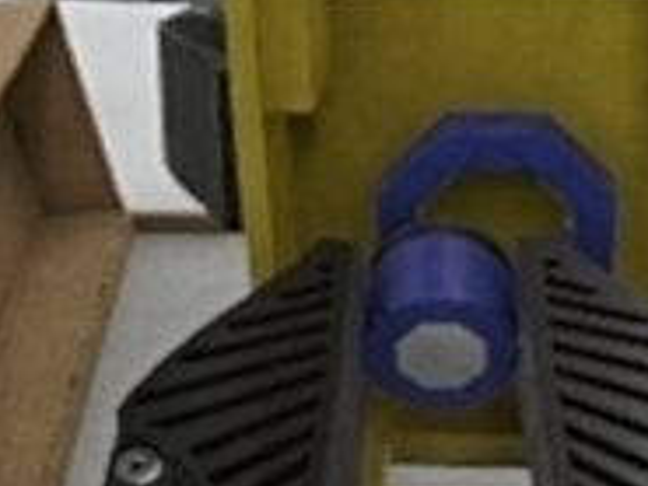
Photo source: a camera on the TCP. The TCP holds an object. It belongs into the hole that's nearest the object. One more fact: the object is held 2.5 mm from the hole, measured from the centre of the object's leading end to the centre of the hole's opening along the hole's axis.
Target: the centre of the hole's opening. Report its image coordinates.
[494, 240]
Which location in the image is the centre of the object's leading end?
[439, 270]
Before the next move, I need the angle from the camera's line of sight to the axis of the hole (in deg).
32
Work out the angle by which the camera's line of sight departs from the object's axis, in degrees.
38
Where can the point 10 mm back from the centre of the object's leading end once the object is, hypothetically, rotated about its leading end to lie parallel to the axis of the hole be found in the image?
[435, 307]
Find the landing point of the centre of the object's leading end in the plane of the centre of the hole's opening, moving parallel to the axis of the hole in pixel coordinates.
[440, 261]
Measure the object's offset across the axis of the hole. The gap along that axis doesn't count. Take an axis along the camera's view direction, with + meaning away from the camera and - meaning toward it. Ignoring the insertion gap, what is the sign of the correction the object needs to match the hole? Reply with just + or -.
-
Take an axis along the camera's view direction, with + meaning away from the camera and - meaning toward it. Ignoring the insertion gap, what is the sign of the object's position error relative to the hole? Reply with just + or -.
+
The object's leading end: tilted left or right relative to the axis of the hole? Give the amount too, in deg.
5 deg left
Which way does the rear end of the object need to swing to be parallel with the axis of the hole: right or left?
left
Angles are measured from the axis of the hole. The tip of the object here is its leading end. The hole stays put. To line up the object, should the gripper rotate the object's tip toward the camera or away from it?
Rotate the tip 5° away from the camera.
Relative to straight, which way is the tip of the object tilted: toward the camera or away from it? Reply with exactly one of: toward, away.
toward
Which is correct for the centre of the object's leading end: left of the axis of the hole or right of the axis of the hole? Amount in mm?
7.8 mm left
